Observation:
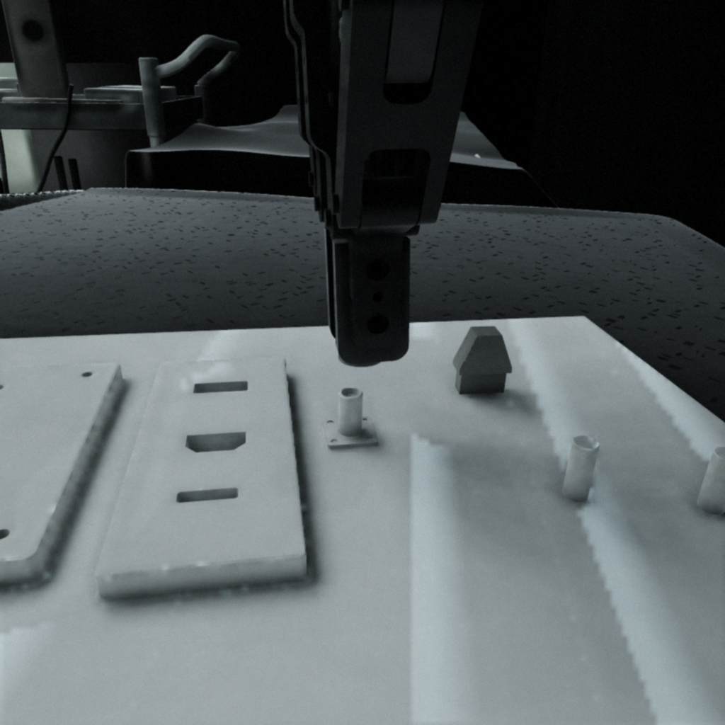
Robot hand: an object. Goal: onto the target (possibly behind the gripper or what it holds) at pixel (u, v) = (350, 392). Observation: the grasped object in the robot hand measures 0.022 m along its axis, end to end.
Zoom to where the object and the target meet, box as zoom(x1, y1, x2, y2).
zoom(310, 330, 410, 430)
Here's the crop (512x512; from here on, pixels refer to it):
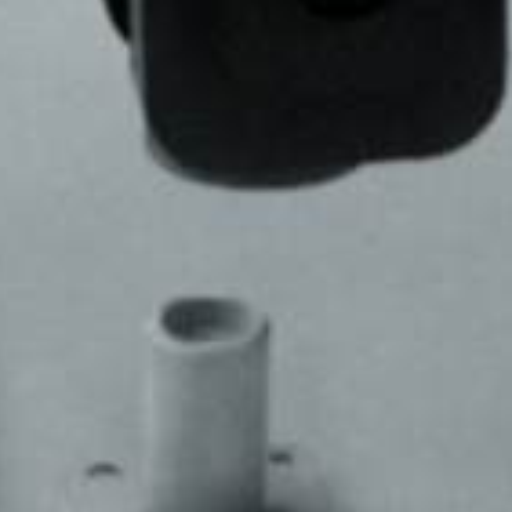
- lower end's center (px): [259, 149]
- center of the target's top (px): [207, 319]
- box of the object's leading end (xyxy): [144, 109, 374, 193]
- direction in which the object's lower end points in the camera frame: [-0.01, 0.93, 0.37]
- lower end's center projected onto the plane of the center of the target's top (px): [255, 321]
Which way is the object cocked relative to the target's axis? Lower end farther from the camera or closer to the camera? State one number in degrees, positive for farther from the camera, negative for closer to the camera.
-4
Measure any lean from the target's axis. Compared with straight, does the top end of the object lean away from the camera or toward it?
away
